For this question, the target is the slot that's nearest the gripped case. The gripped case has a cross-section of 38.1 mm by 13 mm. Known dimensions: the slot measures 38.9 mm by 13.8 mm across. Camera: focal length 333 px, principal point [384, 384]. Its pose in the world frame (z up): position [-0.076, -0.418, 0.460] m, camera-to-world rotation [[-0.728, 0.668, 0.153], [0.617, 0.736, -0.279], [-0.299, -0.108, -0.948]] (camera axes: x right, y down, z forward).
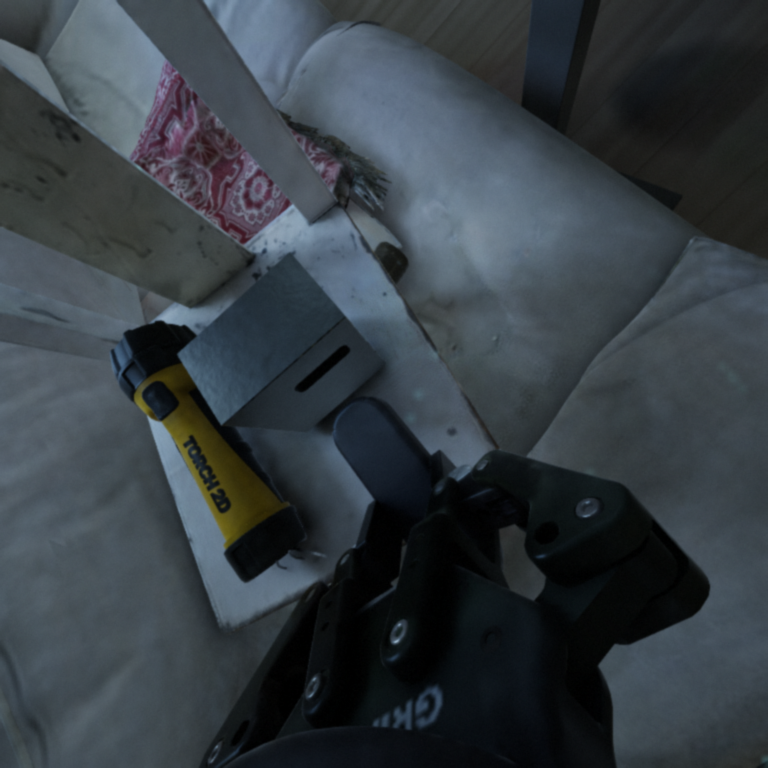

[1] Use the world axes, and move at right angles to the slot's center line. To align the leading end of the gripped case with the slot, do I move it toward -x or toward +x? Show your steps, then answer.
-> Move to the right ≈ 2.0 mm, along [-0.96, 0.00, -0.28]
Move further from the camera ≈ -3.8 mm, along [0.28, 0.00, -0.96]
x: 2.0 × -0.96 + -3.8 × 0.28 = -3.0 mm
So: -x

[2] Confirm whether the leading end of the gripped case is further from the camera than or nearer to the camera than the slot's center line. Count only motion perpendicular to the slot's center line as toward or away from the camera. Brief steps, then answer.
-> Leading end at [346, 406], slot at [322, 369]
Gap along the axis ≈ 25.0 mm
Pushed straight in, it lands at [321, 373]
Its miss has a component of 2.7 px further from the camera
Scale that way ≈ 0.72 px/mm
Offset = 2.7 / 0.72 = 3.8 mm
So: Further

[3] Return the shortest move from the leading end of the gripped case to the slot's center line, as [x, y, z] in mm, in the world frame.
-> [-3.0, 0.0, 3.1]

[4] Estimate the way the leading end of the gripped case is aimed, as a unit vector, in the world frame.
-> [-0.01, -1.00, 0.01]

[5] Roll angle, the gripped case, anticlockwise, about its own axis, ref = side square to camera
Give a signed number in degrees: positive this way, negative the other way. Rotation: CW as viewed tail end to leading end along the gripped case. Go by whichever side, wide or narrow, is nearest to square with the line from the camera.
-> 25

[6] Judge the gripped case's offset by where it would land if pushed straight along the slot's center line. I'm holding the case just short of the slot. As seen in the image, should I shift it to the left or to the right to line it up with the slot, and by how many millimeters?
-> To the right, 2.0 mm

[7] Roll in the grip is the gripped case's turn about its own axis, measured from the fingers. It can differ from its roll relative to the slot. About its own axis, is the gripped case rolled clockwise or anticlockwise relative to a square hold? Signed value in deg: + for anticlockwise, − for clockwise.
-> 5

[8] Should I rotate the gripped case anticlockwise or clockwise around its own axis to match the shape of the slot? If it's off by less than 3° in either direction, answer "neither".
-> Clockwise

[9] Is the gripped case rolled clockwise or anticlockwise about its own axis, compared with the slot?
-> Anticlockwise

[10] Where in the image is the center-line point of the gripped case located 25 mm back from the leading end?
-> [373, 441]

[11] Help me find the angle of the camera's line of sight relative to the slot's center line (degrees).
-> 65

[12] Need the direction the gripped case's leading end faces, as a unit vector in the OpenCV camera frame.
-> [-0.61, -0.74, 0.26]

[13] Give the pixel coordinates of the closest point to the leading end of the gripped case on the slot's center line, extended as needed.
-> [348, 402]
